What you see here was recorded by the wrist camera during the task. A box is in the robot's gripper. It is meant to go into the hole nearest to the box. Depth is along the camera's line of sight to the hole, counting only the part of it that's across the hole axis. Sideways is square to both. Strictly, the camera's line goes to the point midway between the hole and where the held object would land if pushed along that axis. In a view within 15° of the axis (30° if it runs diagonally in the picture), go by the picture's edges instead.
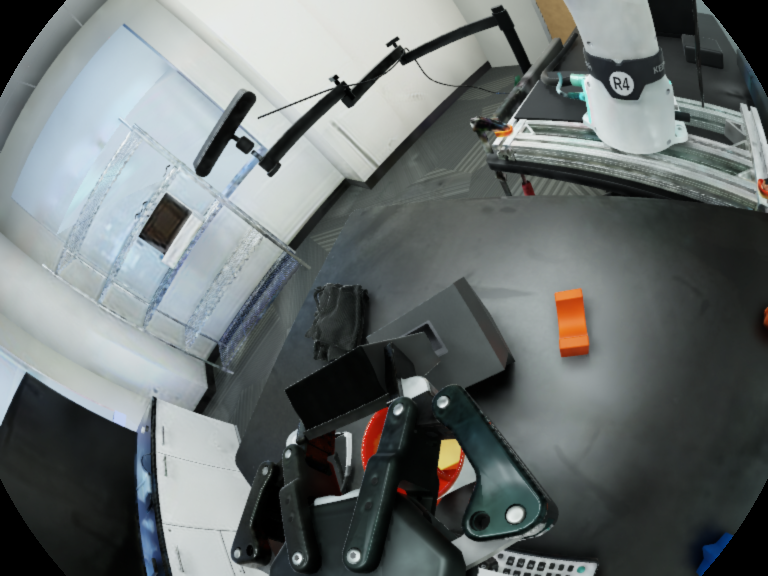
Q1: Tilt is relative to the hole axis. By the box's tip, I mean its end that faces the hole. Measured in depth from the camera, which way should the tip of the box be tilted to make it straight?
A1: Toward the camera
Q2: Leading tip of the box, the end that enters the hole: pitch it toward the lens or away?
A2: Toward the lens
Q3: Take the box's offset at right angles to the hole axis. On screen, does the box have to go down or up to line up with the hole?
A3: Up
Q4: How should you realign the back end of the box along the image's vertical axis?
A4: Tilt it down
